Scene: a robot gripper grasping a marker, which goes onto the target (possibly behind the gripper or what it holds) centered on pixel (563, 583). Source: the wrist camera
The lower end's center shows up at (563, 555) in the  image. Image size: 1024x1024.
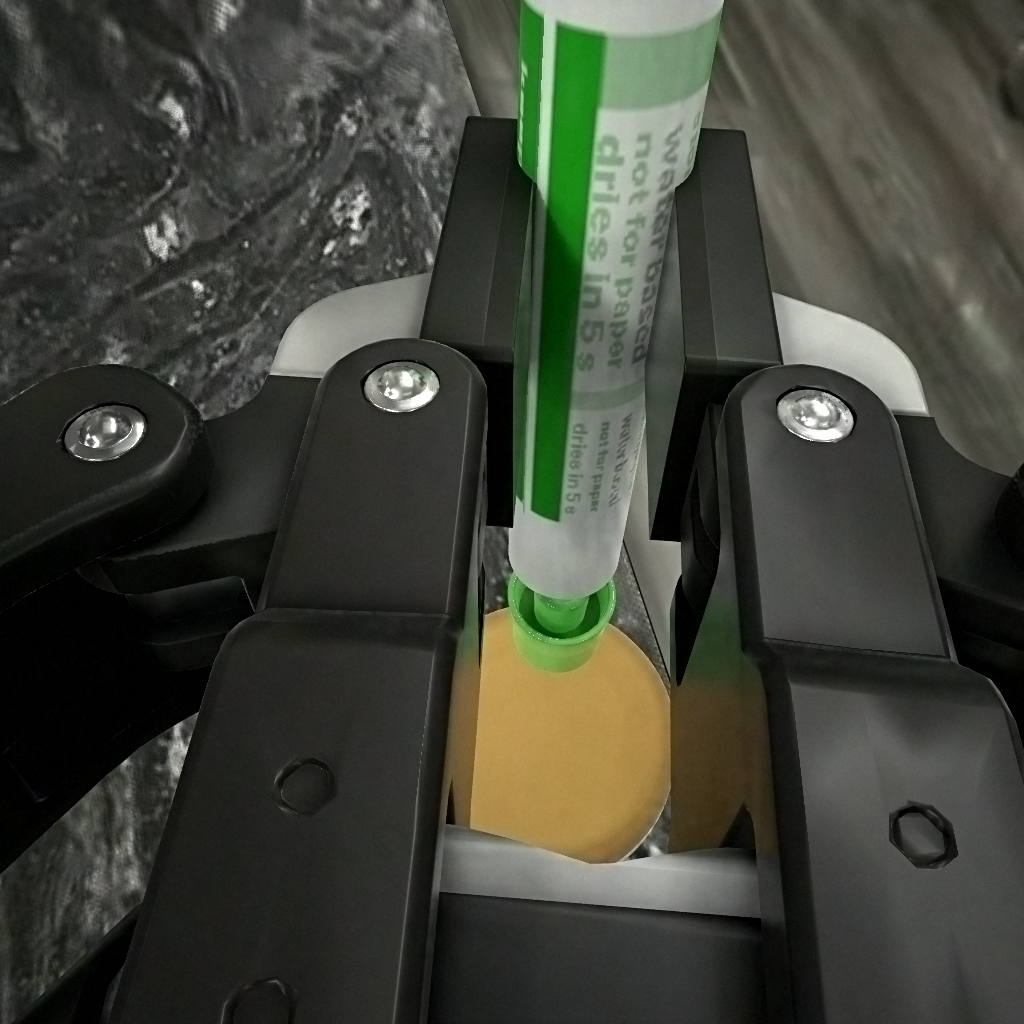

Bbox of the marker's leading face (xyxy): [508, 512, 617, 601]
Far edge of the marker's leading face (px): (568, 512)
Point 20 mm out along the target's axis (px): (568, 537)
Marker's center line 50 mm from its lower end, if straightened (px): (584, 379)
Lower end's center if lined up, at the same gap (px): (566, 554)
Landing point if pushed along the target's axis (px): (560, 583)

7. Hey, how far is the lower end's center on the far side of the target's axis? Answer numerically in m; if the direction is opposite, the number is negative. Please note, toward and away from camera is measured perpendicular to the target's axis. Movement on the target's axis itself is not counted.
0.000

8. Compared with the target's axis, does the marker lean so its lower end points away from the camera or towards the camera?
Towards

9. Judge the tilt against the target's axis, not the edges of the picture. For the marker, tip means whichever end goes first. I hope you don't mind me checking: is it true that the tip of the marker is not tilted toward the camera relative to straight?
No
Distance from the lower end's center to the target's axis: 0.001 m
